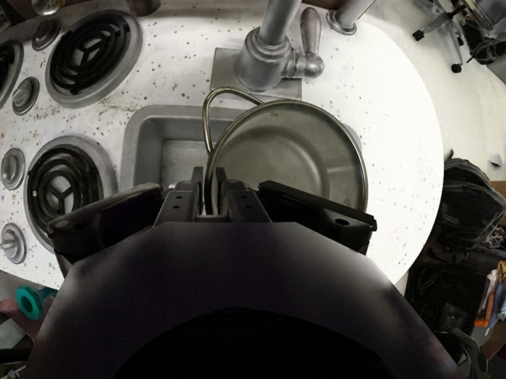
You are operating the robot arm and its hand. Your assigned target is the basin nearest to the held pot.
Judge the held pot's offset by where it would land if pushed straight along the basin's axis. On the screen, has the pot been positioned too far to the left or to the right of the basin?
It has been positioned too far to the right.
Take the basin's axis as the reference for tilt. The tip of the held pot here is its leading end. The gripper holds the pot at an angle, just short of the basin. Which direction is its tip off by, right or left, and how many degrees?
Left, 10 degrees
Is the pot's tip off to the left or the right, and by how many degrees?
The left, 10°
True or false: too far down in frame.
False
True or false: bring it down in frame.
True
